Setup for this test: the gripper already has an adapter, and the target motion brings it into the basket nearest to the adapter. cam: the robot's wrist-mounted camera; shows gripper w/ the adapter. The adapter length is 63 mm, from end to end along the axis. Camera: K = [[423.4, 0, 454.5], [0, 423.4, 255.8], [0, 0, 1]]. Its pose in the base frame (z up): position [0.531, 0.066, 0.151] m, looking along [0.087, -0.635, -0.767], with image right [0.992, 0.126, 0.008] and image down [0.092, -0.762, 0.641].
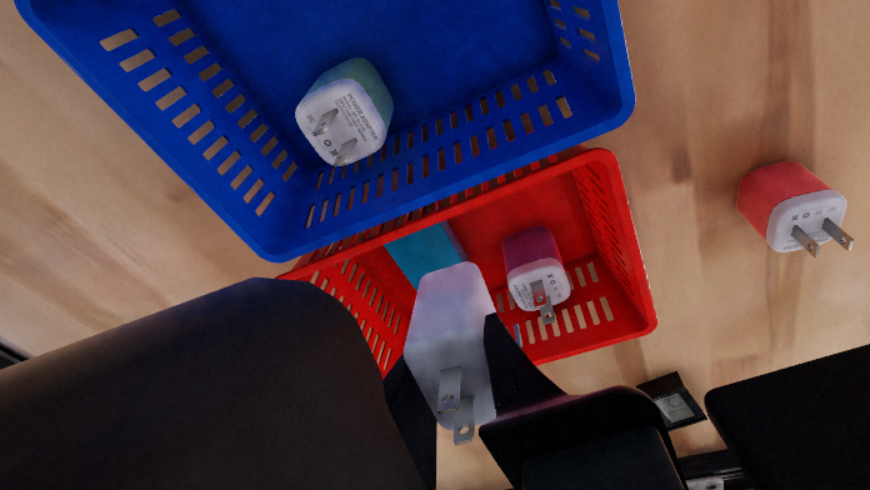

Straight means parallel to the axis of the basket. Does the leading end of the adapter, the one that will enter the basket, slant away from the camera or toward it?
away
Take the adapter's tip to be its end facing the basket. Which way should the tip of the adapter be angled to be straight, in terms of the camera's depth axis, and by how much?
Toward the camera, 14°
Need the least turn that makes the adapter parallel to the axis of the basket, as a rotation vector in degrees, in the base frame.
[14, 5, 0]
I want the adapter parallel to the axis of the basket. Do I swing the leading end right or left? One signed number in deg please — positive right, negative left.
-2
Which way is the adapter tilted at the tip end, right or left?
Right
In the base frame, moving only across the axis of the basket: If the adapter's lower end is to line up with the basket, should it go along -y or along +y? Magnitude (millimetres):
-y, 15.4 mm
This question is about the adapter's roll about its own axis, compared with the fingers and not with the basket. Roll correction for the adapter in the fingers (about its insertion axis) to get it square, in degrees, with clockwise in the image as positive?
-5°
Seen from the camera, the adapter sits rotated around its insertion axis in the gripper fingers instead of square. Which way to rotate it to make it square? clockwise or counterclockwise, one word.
counterclockwise
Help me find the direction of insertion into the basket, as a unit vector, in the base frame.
[0.00, 0.00, -1.00]
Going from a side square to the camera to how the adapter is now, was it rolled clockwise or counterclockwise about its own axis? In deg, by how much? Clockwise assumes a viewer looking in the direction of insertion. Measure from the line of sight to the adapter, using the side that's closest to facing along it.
Counterclockwise, 23°
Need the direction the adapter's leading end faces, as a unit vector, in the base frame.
[0.08, -0.23, -0.97]
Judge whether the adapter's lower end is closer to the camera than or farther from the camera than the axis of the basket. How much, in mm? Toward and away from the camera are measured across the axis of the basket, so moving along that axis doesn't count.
Closer, 16.4 mm
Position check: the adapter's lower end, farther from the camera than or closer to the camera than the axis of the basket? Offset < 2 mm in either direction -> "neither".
Closer
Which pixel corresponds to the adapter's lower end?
(462, 305)
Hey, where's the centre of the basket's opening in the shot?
(472, 309)
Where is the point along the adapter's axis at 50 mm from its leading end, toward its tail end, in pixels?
(457, 393)
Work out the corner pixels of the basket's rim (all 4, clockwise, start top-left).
(275, 288), (603, 157), (650, 329), (394, 401)
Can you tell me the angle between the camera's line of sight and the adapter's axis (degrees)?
33°
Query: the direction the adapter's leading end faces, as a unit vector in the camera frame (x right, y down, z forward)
[0.04, -0.44, 0.90]
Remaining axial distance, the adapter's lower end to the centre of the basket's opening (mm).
12.6 mm
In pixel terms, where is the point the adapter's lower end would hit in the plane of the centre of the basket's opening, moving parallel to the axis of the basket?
(461, 284)
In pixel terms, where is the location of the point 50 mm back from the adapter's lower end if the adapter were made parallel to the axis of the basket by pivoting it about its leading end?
(465, 418)
